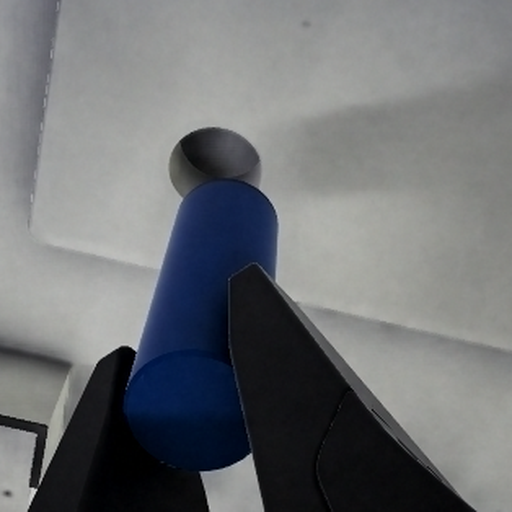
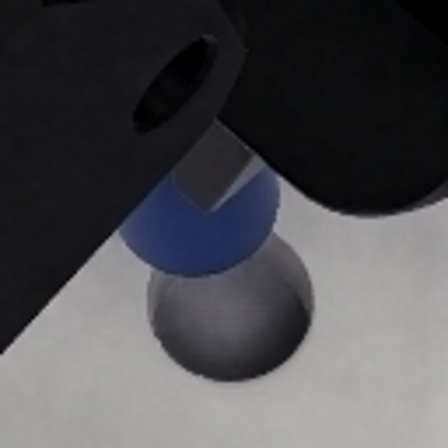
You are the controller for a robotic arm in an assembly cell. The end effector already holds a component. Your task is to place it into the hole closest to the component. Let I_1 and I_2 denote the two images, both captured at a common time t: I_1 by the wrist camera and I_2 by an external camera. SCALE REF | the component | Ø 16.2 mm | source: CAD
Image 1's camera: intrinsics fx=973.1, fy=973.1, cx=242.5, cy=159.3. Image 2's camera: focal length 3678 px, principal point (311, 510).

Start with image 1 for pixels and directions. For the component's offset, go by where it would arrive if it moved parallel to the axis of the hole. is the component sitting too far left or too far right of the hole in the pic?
too far right
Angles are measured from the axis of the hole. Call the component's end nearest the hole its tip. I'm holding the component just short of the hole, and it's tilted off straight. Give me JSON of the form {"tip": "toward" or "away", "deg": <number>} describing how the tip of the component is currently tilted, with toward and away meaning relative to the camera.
{"tip": "away", "deg": 5}
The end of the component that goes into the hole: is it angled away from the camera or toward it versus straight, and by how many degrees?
Away from the camera, 5°
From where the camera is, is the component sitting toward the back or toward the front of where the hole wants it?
front
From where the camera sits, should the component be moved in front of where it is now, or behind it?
behind
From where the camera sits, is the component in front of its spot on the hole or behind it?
in front
